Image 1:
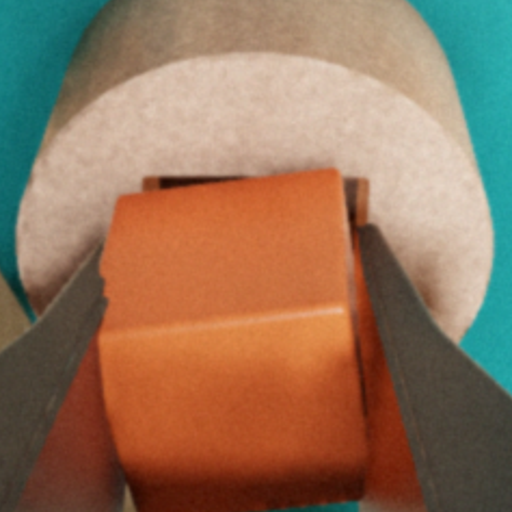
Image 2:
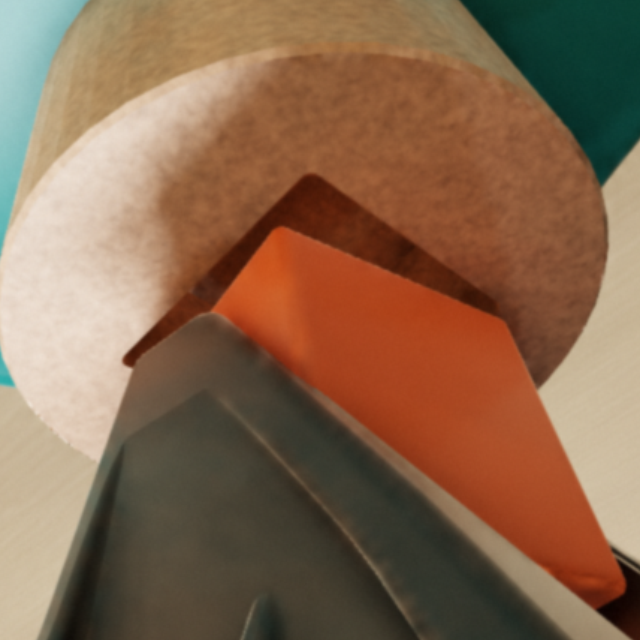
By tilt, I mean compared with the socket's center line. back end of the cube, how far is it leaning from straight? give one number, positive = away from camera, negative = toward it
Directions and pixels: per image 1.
-2.1°

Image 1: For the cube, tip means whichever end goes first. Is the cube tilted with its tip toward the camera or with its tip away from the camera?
It's tilted 2.1° with its tip away from the camera.

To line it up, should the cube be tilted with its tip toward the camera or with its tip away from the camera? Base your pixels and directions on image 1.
Tilt it 2.1° with its tip toward the camera.

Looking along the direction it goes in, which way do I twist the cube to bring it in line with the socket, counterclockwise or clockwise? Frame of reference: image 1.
Twist it 9.3° clockwise.

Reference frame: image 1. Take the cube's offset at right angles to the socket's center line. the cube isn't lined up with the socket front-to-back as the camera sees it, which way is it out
forward, toward the camera

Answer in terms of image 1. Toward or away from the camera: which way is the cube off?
Toward the camera

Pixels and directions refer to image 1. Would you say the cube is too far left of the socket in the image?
Yes

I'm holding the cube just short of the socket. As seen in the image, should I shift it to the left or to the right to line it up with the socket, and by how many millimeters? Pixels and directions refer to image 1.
To the right, 1.3 mm
